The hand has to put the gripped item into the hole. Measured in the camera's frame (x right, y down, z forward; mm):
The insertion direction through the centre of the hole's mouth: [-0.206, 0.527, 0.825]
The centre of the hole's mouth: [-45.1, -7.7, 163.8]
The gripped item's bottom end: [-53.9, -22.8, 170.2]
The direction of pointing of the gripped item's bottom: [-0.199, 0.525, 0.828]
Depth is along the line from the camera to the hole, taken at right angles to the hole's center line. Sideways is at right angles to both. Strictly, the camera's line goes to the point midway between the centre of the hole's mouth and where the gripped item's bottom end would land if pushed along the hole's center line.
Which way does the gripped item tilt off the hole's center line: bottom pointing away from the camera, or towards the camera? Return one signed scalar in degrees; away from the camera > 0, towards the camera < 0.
0
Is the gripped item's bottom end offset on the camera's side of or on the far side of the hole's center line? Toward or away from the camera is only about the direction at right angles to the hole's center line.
far side
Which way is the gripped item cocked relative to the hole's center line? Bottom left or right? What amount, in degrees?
0°
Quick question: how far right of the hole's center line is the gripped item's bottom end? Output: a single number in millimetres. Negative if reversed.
-6
